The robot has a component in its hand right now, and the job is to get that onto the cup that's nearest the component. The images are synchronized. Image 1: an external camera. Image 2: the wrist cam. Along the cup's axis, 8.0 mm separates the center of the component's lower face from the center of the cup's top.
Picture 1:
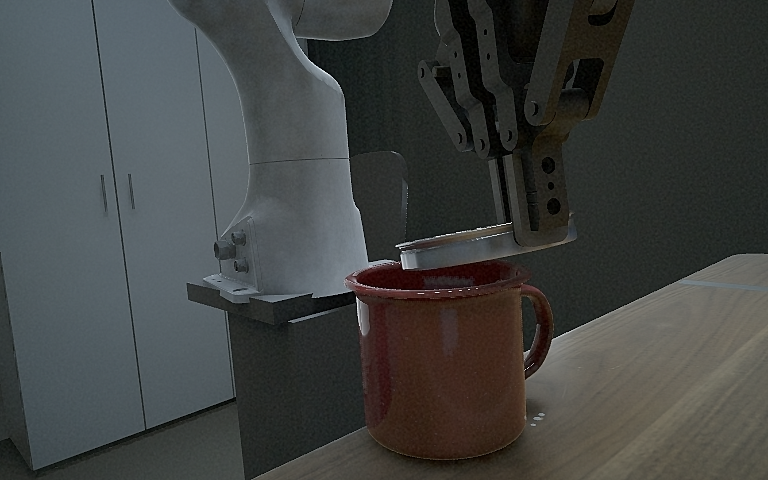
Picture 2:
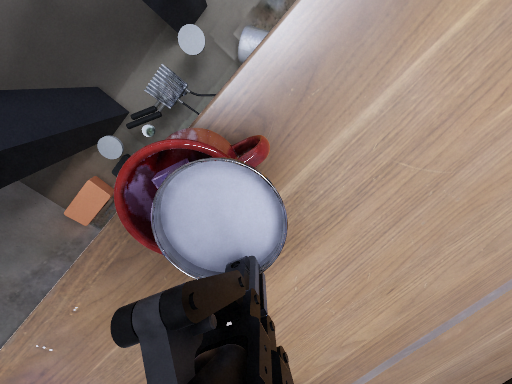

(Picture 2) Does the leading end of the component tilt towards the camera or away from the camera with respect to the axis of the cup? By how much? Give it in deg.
4° away
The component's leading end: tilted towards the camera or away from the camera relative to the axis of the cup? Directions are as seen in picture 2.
Away
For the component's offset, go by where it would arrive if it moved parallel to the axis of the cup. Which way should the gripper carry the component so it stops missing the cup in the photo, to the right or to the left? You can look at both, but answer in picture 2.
It should carry it to the left.
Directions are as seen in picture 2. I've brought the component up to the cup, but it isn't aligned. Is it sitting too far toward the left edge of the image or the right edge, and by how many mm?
The right edge, 26.3 mm
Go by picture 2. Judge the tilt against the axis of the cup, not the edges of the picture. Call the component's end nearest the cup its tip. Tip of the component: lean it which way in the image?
Left
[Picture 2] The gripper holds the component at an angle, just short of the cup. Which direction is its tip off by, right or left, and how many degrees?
Right, 9 degrees
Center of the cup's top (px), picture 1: (435,271)
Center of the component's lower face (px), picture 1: (487,254)
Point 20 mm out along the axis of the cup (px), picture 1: (433,232)
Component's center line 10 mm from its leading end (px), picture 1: (483,234)
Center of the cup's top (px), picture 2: (184,206)
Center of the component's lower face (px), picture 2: (222,218)
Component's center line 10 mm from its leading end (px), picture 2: (219,224)
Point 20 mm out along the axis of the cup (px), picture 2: (179,220)
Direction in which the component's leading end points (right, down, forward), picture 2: [0.04, -0.30, 0.95]
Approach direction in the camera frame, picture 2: [-0.09, -0.40, 0.91]
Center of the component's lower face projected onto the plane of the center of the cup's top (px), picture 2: (222,212)
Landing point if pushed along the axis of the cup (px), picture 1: (488,270)
